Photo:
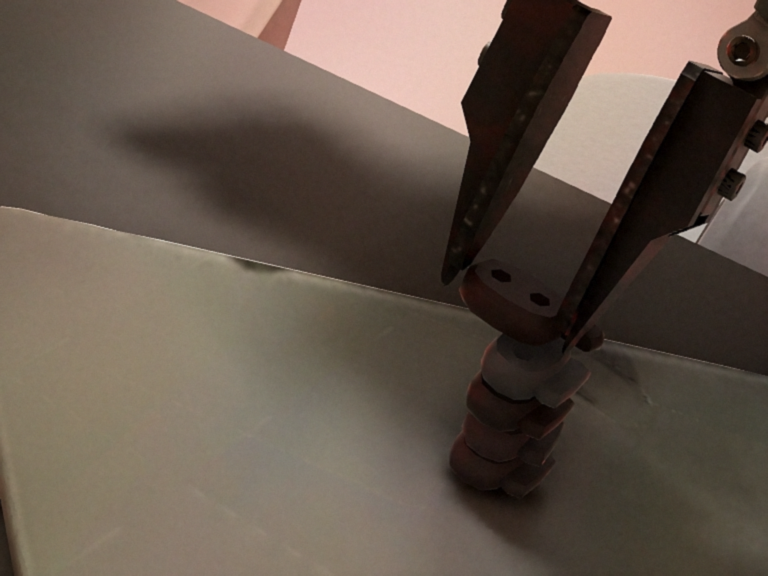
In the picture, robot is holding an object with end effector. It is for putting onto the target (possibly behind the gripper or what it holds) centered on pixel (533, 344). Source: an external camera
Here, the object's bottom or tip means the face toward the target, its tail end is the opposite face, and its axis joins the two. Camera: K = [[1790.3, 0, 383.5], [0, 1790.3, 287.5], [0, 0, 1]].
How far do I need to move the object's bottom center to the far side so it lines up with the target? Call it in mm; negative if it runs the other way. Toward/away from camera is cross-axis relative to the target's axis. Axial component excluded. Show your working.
Bottom at (508, 316), target at (533, 344)
Gap along the axis ≈ 0.7 mm
Pushed straight on, it lands at (506, 319)
Its miss has a component of 11.7 px to the far side
Scale that way ≈ 2.8 px/mm
Offset = 11.7 / 2.8 = 4.2 mm
Answer: -4.2

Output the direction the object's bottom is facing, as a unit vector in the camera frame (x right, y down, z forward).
[-0.30, 0.78, 0.55]

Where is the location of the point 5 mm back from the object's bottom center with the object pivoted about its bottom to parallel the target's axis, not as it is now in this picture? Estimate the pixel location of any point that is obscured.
(517, 296)
